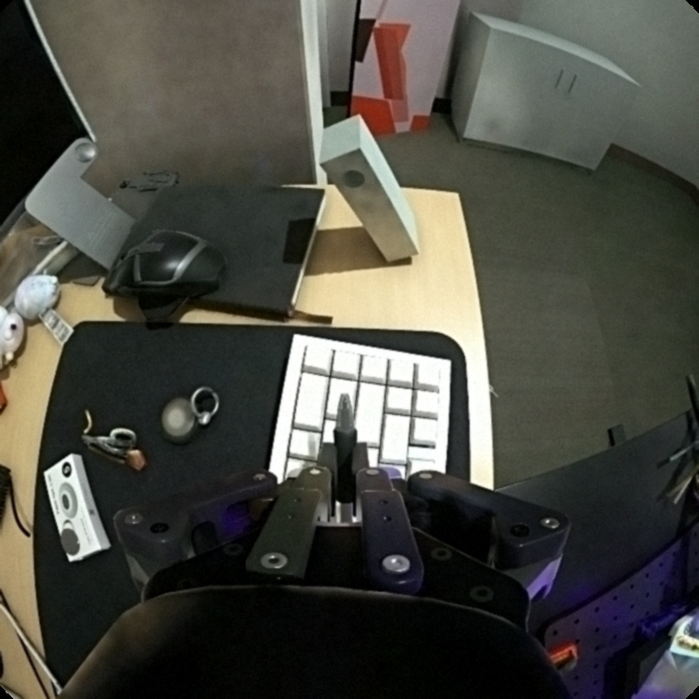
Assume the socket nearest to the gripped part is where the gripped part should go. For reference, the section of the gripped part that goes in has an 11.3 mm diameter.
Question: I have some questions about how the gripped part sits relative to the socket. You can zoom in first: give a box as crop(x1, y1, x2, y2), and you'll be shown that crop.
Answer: crop(160, 70, 590, 500)
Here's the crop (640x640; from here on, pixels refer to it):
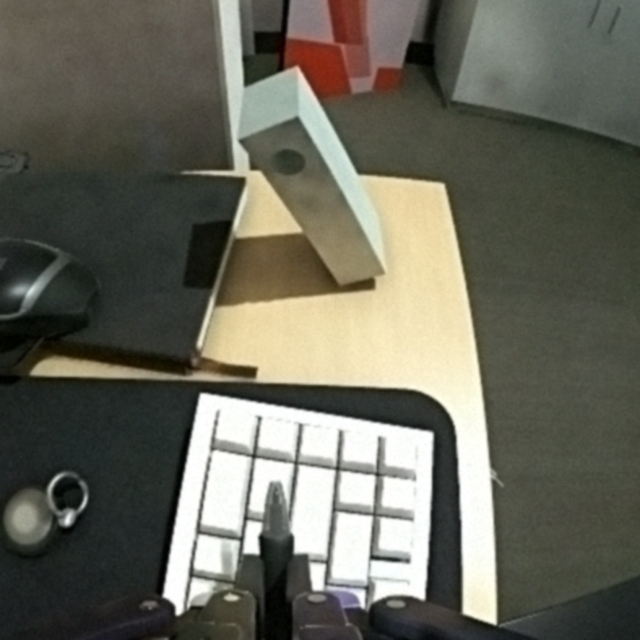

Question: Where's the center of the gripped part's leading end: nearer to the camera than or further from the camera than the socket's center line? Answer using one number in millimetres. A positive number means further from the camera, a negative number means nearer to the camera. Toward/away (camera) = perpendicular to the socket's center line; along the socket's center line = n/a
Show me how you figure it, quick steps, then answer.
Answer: Leading end at (275,481), socket at (287,162)
Gap along the axis ≈ 148.5 mm
Pushed straight in, it lands at (282,162)
Its miss has a component of 0.2 px nearer to the camera
Scale that way ≈ 1.62 px/mm
Offset = 0.2 / 1.62 = 0.1 mm
Answer: -0.1

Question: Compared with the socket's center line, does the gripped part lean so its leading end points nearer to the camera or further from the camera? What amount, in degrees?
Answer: nearer, 25 degrees

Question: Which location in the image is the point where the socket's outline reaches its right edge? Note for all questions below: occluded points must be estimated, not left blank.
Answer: (305,163)

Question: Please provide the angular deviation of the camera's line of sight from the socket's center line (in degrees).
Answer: 39 degrees

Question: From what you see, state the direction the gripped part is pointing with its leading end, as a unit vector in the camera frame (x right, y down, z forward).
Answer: [-0.01, -1.00, -0.05]

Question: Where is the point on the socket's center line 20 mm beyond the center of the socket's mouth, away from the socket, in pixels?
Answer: (287,190)
